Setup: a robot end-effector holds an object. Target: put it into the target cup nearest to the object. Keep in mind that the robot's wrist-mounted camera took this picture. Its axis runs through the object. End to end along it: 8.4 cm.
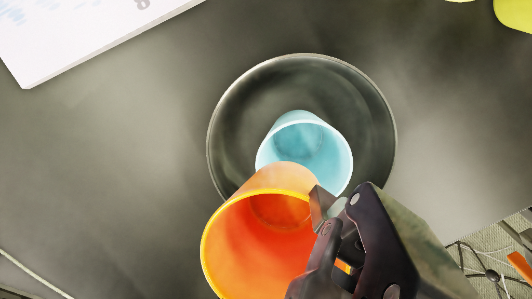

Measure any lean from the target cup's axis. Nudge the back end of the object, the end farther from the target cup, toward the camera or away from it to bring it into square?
Away from it

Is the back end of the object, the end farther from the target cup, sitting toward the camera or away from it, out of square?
Toward the camera

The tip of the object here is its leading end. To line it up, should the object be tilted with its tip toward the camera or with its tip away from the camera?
Tilt it 4° with its tip toward the camera.

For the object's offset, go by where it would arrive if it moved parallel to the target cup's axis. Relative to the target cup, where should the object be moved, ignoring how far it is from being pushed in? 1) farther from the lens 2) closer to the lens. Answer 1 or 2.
2

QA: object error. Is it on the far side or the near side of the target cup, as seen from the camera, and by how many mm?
Far side, 8.6 mm

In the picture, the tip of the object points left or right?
right

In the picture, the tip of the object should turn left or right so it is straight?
left

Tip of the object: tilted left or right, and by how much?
Right by 4°

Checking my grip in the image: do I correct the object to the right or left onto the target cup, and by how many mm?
Right, 17.3 mm

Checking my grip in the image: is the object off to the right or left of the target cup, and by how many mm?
Left, 17.3 mm
